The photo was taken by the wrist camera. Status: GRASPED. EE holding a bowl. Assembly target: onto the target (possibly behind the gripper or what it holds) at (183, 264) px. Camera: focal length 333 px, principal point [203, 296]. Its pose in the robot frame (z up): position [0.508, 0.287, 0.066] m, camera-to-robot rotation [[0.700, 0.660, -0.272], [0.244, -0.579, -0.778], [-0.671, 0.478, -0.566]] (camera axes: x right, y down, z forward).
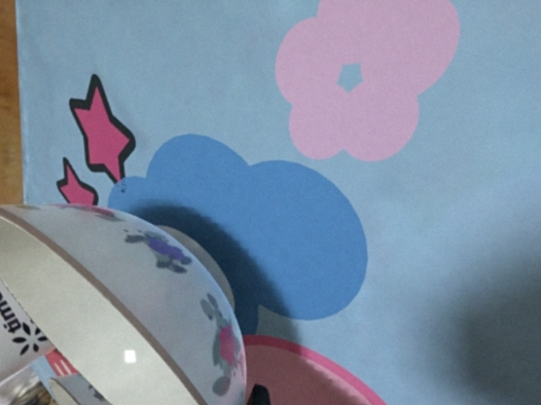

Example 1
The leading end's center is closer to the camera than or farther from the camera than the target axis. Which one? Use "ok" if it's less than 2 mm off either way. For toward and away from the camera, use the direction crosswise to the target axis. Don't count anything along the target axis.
Closer
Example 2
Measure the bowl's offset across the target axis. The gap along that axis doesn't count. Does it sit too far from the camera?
No.
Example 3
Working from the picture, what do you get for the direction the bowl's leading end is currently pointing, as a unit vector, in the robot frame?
[-0.11, 0.12, -0.99]
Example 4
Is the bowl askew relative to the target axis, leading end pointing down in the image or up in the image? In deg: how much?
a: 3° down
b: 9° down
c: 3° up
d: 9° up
d
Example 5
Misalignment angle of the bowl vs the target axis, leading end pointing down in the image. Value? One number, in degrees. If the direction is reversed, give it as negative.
-9
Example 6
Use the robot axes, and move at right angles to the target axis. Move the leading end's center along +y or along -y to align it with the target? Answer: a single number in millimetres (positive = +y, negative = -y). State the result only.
-2.3
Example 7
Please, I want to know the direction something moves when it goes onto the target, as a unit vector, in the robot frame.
[0.00, 0.00, -1.00]
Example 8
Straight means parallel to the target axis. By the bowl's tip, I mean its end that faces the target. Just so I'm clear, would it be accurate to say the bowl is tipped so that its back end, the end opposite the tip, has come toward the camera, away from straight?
No
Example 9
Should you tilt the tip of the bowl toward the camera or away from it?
away
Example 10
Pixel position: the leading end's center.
[184, 279]
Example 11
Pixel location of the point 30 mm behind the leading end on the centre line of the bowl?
[115, 342]
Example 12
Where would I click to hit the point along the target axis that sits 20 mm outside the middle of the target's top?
[138, 291]
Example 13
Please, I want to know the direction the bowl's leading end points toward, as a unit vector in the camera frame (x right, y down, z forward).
[0.62, -0.61, 0.50]
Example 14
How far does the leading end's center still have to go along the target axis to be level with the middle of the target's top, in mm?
6.1 mm
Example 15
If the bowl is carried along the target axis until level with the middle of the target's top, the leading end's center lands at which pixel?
[196, 271]
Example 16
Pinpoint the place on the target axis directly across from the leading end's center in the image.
[170, 271]
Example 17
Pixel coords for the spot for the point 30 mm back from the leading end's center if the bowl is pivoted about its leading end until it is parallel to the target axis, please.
[107, 328]
